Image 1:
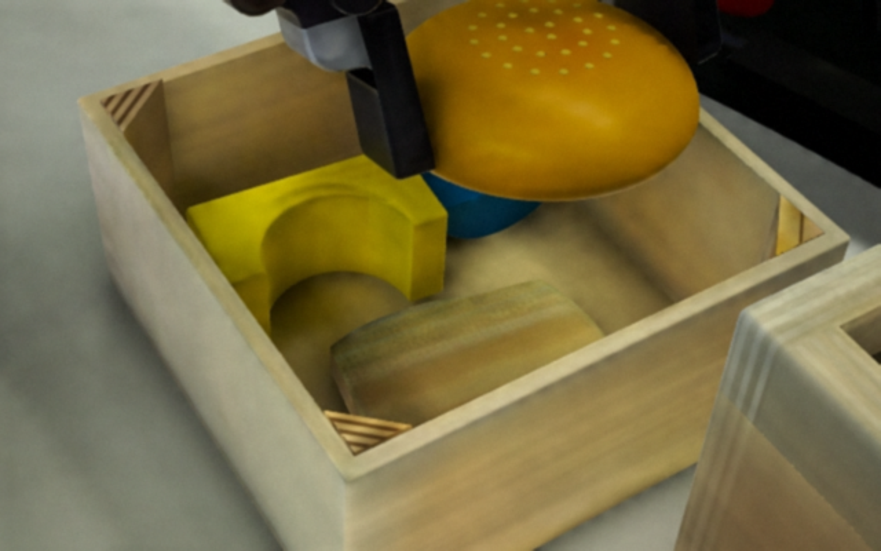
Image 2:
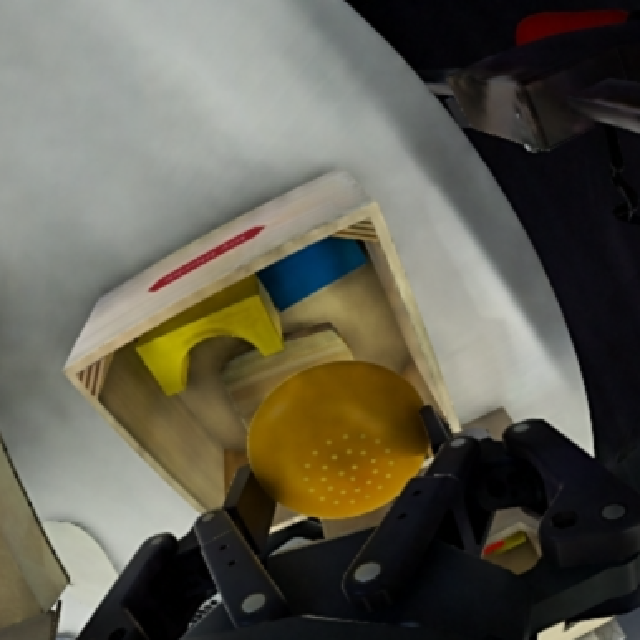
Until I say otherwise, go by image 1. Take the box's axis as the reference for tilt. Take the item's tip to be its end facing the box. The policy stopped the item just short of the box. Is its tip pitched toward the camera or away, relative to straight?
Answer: Its tip is pitched toward the camera.

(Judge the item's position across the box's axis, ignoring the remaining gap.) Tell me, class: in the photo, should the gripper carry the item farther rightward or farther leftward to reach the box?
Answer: It should carry it farther leftward.

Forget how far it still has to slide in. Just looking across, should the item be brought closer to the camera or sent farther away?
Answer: closer

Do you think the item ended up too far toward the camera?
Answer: No

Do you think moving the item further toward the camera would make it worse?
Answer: No

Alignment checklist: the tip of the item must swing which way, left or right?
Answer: left

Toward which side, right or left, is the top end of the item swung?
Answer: left
